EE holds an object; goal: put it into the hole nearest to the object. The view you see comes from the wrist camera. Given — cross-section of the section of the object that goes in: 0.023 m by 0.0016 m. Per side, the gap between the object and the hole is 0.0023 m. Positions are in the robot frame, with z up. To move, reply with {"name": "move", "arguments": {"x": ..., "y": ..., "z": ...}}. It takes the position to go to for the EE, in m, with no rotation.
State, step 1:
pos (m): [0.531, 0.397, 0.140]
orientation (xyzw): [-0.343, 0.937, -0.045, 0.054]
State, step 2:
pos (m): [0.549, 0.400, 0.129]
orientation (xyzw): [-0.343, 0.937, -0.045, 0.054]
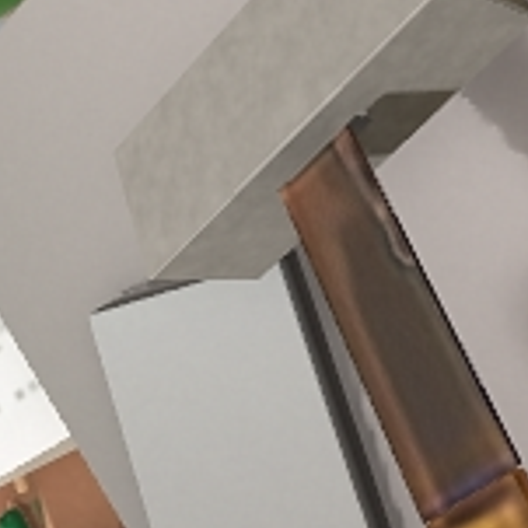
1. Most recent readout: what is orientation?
[-0.343, 0.937, -0.045, 0.054]

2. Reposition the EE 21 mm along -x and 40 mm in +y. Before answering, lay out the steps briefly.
Now at [0.549, 0.400, 0.129]
Move by [-0.021, 0.040, 0.000]
x: 0.549 - 0.021 = 0.528
y: 0.400 + 0.040 = 0.440
z: 0.129 + 0.000 = 0.129
So: {"name": "move", "arguments": {"x": 0.528, "y": 0.440, "z": 0.129}}
